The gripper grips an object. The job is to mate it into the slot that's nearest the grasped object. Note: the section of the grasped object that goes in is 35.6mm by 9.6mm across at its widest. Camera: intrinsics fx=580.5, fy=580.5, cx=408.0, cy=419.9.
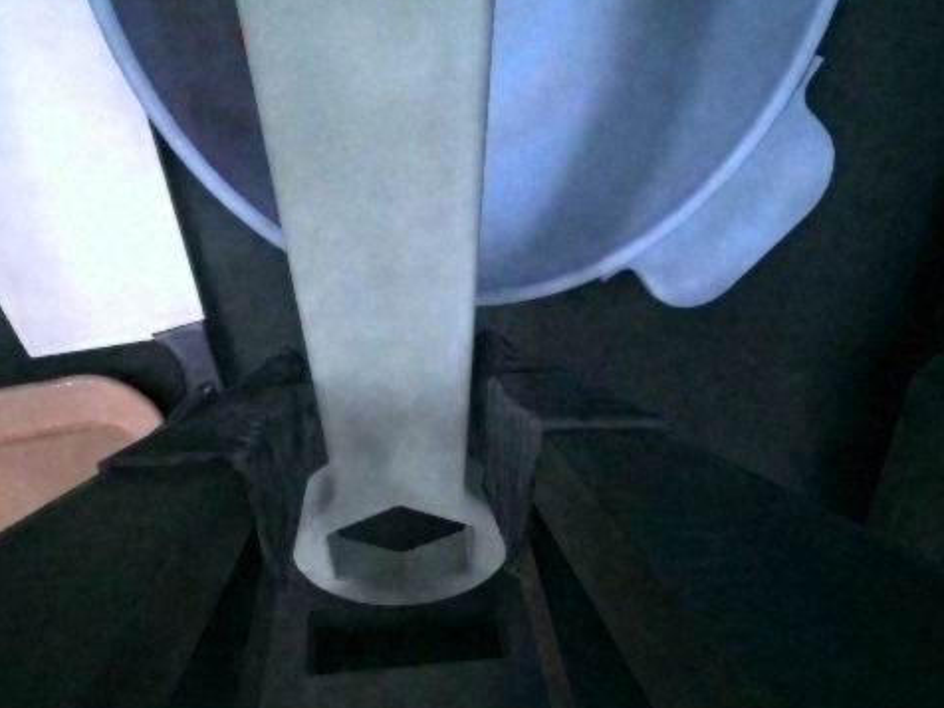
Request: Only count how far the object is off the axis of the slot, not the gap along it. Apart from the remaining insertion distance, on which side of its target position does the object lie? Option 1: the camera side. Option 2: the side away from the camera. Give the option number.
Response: 2
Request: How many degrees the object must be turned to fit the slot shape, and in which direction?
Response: 2° counterclockwise
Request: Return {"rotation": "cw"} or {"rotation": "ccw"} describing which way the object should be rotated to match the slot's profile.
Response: {"rotation": "ccw"}
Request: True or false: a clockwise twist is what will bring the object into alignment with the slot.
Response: False
